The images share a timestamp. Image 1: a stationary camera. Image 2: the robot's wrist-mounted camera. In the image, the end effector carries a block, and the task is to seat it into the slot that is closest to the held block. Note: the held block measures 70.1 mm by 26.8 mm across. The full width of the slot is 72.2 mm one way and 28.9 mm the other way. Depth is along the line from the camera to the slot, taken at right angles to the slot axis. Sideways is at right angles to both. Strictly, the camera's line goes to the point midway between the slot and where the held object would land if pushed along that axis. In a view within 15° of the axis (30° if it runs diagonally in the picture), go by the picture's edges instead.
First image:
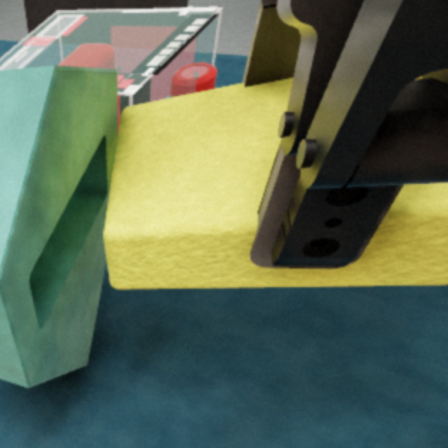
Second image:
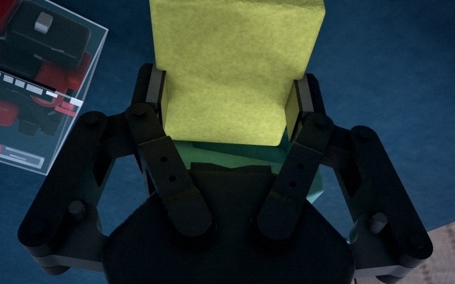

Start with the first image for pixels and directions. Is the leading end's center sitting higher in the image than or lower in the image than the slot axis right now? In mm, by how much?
higher, 13.6 mm

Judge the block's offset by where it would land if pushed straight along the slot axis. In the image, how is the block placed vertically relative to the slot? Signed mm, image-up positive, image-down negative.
+13.6 mm

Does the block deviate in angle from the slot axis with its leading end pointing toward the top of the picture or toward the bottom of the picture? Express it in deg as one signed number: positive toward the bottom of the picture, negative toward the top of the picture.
11

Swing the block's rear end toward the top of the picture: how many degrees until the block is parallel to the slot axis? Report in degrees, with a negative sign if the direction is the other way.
-11

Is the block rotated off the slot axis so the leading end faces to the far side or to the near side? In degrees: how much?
near side, 6°

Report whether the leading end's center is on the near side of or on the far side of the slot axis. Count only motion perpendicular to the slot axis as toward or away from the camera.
far side

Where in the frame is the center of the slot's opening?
[73, 229]

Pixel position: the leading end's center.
[115, 193]

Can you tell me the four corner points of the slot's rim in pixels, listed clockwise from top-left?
[105, 131], [107, 194], [40, 333], [27, 277]

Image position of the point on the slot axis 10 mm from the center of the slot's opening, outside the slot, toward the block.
[103, 233]

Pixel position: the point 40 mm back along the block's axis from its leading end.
[256, 177]

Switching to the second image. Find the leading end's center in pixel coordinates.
[222, 126]

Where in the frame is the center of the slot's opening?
[247, 139]

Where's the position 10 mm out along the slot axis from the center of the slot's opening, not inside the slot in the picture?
[252, 130]

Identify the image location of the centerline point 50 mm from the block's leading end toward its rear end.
[229, 69]

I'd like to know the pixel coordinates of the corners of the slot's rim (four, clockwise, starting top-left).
[194, 112], [296, 133], [300, 167], [191, 147]

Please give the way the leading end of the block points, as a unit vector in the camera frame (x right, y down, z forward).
[-0.08, 0.56, 0.82]

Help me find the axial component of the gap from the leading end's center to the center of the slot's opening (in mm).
8.2 mm

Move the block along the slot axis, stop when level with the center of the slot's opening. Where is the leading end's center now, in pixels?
[218, 134]

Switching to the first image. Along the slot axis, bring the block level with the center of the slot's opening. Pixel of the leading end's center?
[92, 192]
